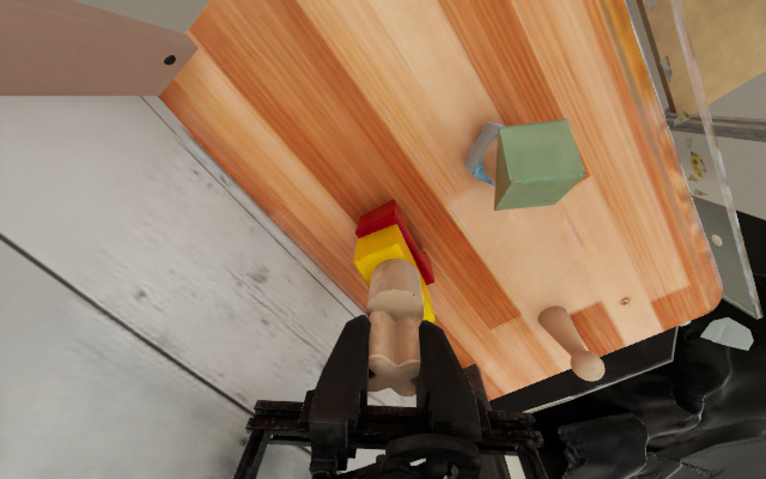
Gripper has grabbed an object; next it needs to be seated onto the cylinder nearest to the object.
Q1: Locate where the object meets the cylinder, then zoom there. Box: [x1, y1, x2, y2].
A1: [310, 270, 480, 440]
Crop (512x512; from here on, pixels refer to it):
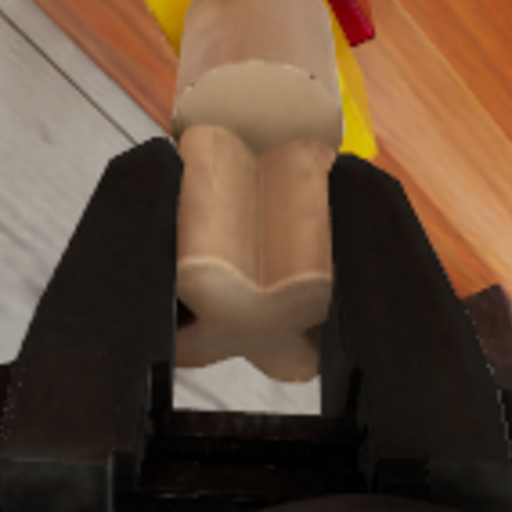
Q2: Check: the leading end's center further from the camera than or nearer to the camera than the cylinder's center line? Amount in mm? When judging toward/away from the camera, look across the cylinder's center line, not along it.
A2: Further, 11 mm
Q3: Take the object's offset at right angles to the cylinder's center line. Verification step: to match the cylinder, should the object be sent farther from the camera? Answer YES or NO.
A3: NO
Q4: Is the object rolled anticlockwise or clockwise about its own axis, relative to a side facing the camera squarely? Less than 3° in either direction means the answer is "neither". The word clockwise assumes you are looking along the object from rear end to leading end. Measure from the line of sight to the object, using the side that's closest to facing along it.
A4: Clockwise
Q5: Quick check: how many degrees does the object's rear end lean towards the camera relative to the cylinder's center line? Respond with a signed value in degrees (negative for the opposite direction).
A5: -5
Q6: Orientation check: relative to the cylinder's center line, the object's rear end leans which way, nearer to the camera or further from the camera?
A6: Further
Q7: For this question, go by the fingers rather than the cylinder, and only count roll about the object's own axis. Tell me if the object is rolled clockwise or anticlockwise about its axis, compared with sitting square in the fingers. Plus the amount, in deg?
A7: Clockwise, 8°
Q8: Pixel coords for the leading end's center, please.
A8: (248,187)
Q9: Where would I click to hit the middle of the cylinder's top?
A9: (257,132)
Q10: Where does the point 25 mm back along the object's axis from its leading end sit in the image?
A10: (248,327)
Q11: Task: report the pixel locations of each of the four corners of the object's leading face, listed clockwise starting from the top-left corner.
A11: (183,120), (342,143), (306,248), (160,228)
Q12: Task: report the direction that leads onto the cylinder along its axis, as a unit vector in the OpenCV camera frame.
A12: [0.04, -0.45, 0.89]
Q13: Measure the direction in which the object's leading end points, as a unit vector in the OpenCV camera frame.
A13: [0.02, -0.52, 0.85]
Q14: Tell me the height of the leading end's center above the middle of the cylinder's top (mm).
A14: 2 mm
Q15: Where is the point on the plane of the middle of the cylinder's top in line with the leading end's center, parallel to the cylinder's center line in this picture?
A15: (248,181)
